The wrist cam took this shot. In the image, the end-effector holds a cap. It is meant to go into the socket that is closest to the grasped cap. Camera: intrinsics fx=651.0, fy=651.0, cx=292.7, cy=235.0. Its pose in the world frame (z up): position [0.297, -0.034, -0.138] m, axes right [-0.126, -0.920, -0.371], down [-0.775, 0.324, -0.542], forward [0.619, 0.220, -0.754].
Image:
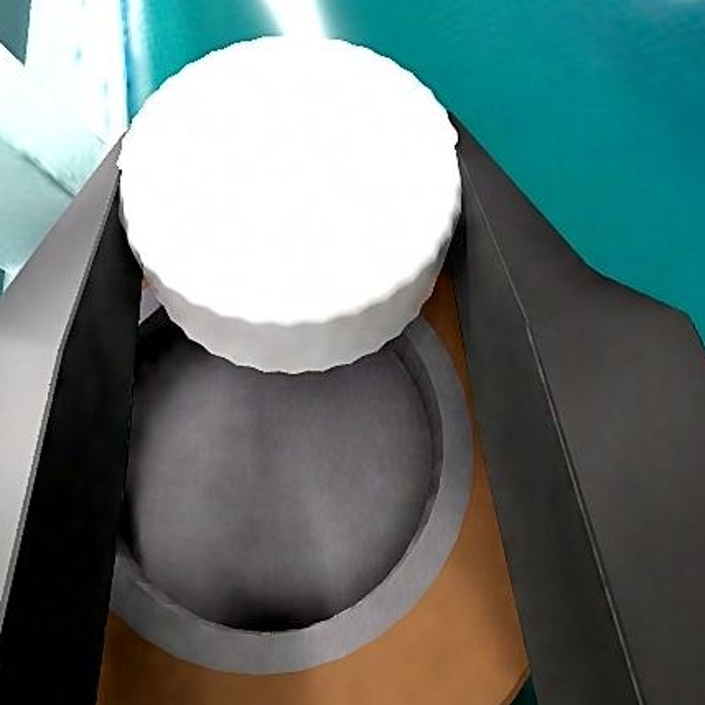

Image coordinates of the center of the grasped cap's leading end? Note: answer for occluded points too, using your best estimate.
[293, 229]
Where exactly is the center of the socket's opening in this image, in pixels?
[263, 426]
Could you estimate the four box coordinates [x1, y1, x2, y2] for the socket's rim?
[87, 268, 442, 635]
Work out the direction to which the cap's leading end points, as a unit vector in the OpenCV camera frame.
[0.04, 0.49, 0.87]
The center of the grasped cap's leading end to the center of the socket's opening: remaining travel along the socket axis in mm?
Can't tell exactly from nearly end-on: probably 3 to 14 mm. A look from the side would settle it.
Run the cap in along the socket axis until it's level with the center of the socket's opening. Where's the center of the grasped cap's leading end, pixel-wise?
[295, 265]
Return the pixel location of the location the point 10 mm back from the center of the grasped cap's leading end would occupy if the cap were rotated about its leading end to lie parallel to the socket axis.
[290, 183]
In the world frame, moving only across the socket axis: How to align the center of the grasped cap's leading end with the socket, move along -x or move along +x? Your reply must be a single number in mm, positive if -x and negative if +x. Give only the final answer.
+20.8
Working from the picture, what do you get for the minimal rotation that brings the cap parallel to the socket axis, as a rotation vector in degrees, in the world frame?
[0, 0, 0]
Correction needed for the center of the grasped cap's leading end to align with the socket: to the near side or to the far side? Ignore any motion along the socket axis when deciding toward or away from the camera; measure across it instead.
Near side
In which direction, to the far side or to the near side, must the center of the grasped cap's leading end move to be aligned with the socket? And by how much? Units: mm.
20.9 mm to the near side
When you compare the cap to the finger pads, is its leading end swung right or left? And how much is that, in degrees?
0 deg
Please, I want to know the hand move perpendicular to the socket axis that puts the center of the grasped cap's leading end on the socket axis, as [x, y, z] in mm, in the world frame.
[-20.8, 7.4, -0.8]
